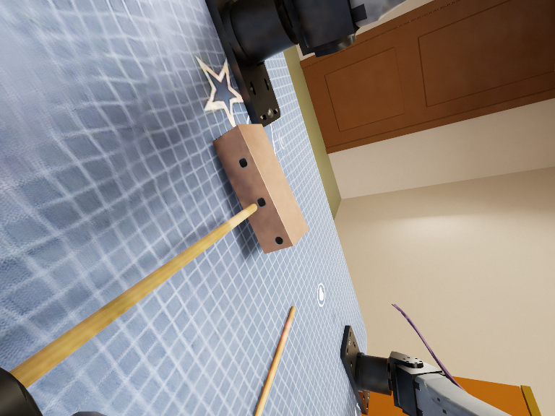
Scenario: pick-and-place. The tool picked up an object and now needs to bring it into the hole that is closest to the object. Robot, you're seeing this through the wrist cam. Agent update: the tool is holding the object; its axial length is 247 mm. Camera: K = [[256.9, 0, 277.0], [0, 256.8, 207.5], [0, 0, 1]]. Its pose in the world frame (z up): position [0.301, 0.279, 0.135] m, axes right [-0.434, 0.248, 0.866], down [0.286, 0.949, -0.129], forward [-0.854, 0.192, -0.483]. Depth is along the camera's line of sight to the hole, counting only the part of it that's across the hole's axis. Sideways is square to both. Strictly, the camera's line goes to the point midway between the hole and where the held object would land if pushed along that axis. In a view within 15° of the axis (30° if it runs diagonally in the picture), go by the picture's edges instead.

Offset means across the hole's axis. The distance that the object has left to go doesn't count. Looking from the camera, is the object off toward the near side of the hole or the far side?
Far side
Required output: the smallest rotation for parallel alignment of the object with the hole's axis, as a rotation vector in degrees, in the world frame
[0, 10, 0]
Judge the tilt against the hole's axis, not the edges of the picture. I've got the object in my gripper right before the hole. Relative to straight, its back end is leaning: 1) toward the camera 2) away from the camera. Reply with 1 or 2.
1
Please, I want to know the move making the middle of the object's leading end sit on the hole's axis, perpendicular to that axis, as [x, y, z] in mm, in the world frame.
[0.0, -1.0, 1.8]
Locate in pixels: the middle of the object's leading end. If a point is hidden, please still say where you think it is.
(254, 206)
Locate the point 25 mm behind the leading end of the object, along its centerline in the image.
(243, 214)
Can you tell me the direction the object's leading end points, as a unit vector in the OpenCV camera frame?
[0.27, -0.26, 0.93]
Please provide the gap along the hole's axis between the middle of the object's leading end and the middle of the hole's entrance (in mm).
10.6 mm
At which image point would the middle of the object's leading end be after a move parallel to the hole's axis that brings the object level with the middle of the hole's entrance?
(260, 203)
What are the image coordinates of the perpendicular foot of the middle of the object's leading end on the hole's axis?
(255, 205)
